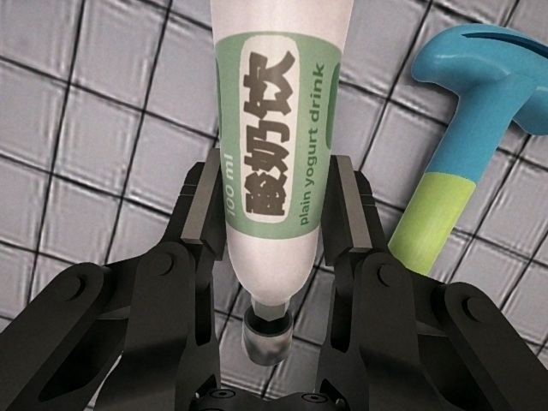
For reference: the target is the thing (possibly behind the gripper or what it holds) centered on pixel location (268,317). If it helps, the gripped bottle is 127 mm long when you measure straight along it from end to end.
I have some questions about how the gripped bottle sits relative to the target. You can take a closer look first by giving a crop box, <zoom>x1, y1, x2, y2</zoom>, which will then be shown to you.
<zoom>170, 180, 360, 370</zoom>
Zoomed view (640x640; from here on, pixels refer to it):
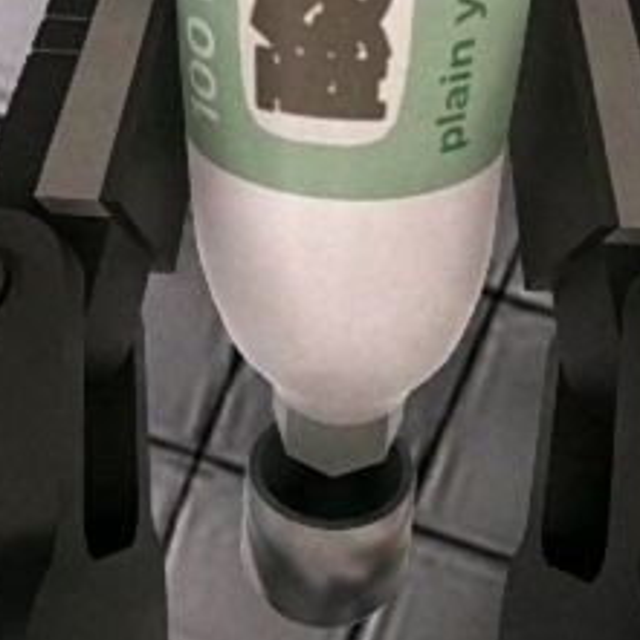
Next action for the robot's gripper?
Swing the gripped bottle's tail end 17° away from the camera, pivoting on its leading end. Move the gripped bottle 6 mm towards the camera. Then guide it straight in.
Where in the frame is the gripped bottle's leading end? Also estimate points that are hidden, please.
[337, 414]
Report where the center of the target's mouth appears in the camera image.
[331, 462]
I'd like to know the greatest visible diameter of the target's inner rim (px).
145
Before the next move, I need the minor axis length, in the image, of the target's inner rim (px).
106
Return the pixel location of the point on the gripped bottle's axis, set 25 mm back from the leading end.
[343, 292]
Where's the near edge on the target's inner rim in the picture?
[327, 522]
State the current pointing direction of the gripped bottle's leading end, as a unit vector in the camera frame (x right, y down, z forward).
[-0.04, 0.91, 0.42]
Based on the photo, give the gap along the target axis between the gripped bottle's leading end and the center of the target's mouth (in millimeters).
4
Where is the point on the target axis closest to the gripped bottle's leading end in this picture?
[333, 439]
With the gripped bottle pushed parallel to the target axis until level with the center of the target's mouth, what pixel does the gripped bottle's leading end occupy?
[336, 436]
